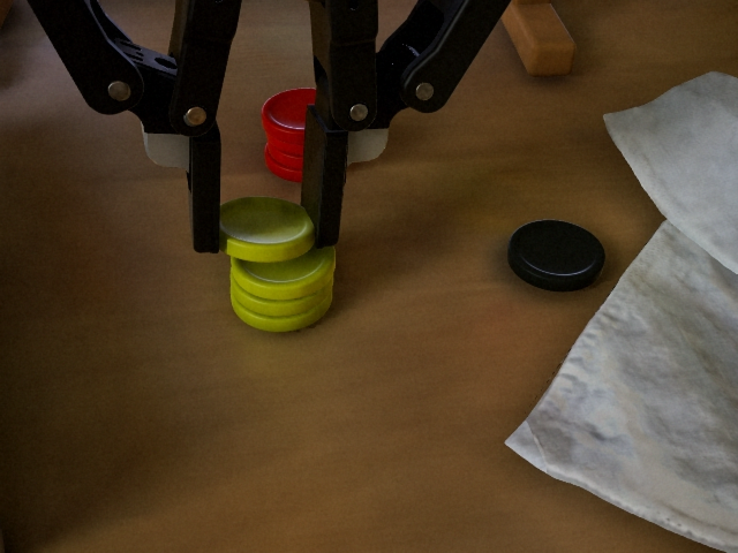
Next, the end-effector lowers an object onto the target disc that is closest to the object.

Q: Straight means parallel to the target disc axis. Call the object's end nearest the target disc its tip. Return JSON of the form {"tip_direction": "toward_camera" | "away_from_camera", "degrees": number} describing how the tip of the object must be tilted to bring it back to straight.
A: {"tip_direction": "away_from_camera", "degrees": 9}
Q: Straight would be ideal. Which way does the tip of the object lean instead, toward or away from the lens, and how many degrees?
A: Toward the lens, 9°
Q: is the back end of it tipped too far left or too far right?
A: right
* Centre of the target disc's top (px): [283, 252]
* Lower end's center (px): [262, 236]
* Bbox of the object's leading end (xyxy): [208, 210, 315, 264]
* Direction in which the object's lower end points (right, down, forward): [-0.11, 0.84, 0.53]
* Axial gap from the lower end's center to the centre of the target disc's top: 5.9 mm
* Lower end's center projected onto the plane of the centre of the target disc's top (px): [263, 251]
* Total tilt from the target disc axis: 11°
